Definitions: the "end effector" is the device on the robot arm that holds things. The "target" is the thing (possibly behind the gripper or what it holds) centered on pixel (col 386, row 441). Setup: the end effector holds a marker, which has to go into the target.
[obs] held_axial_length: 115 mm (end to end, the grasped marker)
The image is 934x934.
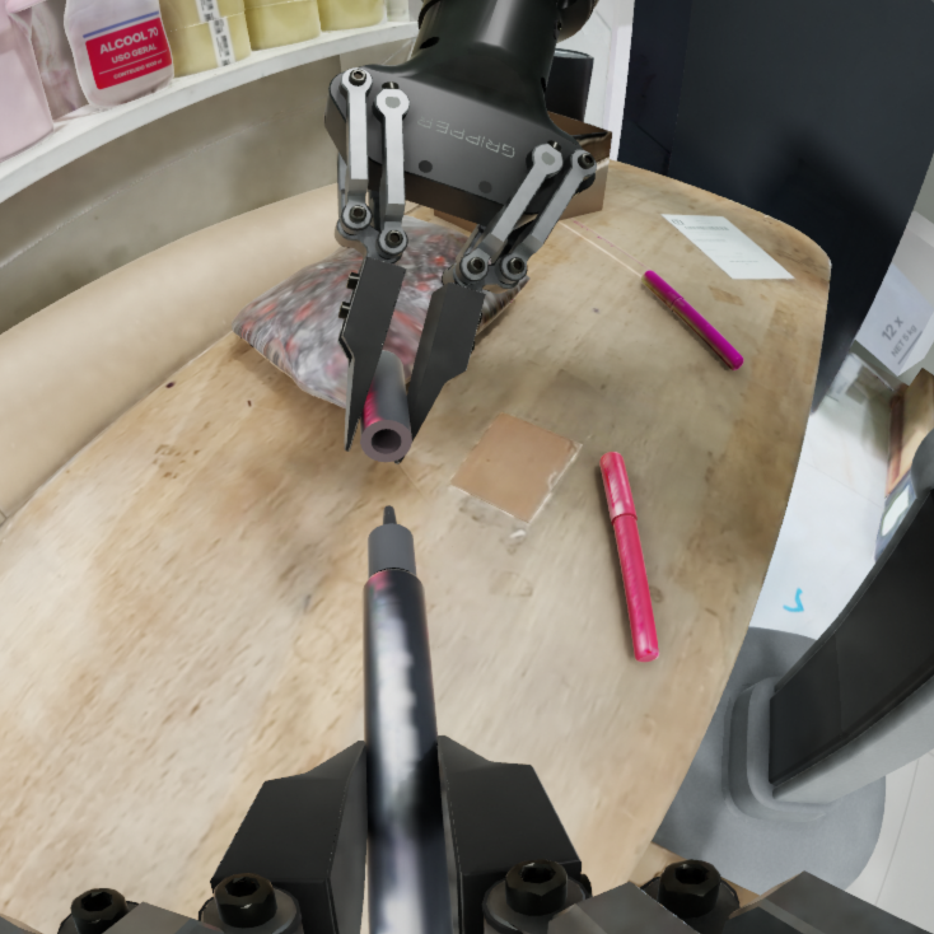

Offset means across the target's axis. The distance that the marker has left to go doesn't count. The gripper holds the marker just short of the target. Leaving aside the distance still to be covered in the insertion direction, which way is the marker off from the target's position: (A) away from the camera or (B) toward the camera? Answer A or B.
A

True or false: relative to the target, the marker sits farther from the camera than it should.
True

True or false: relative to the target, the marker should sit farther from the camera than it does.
False
